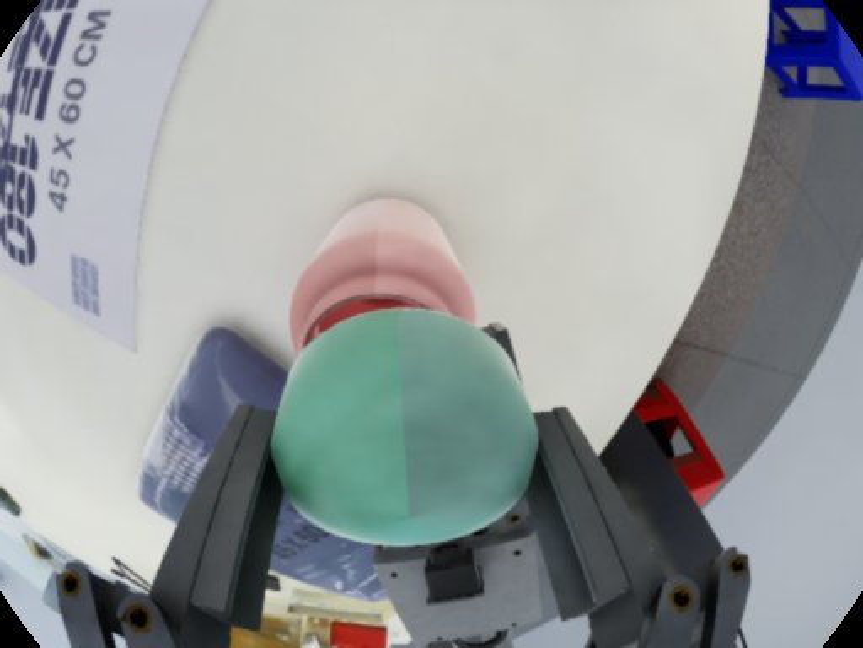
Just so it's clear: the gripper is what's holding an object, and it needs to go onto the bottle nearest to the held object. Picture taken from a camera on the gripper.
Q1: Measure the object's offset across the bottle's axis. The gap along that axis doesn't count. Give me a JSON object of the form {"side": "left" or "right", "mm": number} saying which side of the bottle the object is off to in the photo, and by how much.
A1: {"side": "right", "mm": 7.7}

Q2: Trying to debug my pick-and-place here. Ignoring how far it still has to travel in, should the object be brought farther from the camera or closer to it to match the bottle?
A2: Closer
